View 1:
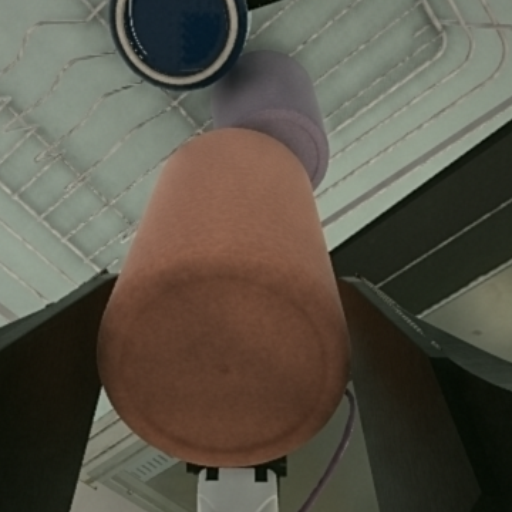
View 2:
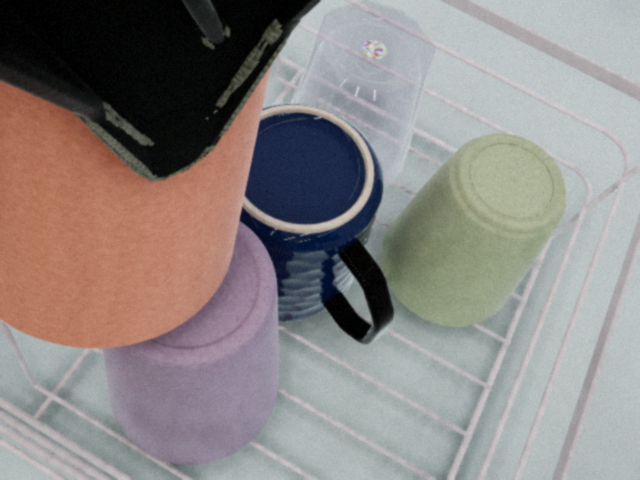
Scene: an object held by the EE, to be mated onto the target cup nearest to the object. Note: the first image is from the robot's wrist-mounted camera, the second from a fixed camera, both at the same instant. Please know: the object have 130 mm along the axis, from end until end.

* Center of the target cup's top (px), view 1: (274, 161)
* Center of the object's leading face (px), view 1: (233, 207)
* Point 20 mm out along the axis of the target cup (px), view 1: (277, 176)
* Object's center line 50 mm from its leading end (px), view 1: (230, 244)
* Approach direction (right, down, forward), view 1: [0.03, -0.42, 0.91]
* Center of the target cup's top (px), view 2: (188, 280)
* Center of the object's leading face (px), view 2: (102, 223)
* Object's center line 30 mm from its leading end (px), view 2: (104, 170)
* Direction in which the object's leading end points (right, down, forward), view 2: [-0.30, 0.49, 0.82]
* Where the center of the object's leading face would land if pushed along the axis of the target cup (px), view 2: (108, 240)
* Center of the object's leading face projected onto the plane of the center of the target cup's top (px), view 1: (233, 197)
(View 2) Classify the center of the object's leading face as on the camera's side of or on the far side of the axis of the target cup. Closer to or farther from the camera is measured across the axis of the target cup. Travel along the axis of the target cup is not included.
Far side
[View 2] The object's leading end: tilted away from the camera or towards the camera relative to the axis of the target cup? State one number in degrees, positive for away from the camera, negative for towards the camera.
-1
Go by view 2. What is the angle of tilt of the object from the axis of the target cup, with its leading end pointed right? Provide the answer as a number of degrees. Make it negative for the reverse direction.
-9
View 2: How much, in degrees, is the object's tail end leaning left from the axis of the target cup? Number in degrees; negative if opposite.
-9
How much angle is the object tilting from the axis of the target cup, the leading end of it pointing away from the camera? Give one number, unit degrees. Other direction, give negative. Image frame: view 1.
9
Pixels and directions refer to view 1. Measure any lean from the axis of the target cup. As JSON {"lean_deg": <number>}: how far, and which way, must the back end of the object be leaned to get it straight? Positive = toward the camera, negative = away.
{"lean_deg": -9}
